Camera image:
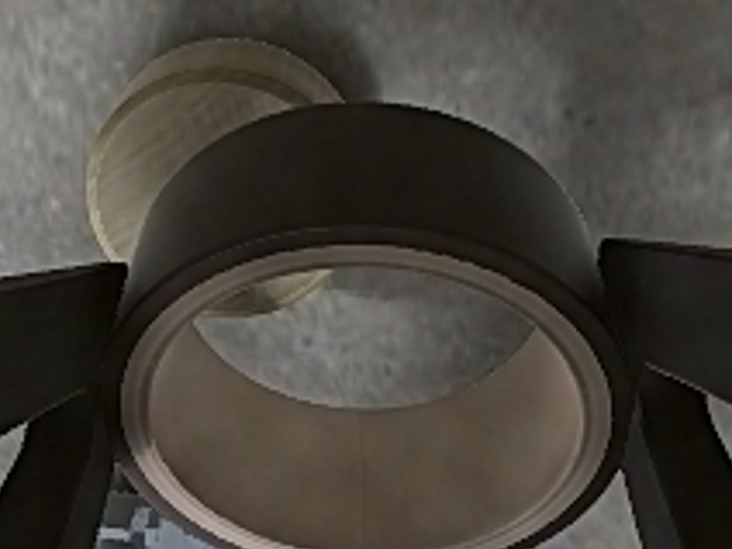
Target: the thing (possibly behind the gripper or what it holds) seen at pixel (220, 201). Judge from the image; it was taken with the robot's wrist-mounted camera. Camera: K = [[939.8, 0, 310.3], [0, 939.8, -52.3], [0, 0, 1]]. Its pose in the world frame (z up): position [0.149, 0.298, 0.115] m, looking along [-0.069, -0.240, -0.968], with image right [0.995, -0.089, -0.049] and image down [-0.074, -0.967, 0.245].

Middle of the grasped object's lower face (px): [362, 284]
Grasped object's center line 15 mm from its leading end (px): [362, 408]
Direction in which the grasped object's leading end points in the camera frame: [0.05, -0.45, 0.89]
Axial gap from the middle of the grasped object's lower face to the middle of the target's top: 8.4 mm
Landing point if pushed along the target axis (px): [361, 241]
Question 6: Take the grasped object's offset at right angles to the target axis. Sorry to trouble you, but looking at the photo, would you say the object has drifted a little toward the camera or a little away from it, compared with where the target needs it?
away
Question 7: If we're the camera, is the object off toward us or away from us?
away from us
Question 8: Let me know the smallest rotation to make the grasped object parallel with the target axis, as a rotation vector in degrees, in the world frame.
[-13, 1, 0]
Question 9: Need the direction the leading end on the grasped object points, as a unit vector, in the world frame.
[0.02, 0.22, -0.98]
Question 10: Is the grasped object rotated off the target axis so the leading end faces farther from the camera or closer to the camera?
Closer
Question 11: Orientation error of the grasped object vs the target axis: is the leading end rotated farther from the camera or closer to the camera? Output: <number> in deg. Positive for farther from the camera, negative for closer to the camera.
-13
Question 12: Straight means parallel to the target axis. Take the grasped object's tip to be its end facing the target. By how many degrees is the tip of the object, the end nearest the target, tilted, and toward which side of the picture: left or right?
2° to the left
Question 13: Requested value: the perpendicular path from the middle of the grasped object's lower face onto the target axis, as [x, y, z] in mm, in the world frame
[-15.9, 6.1, 0.0]
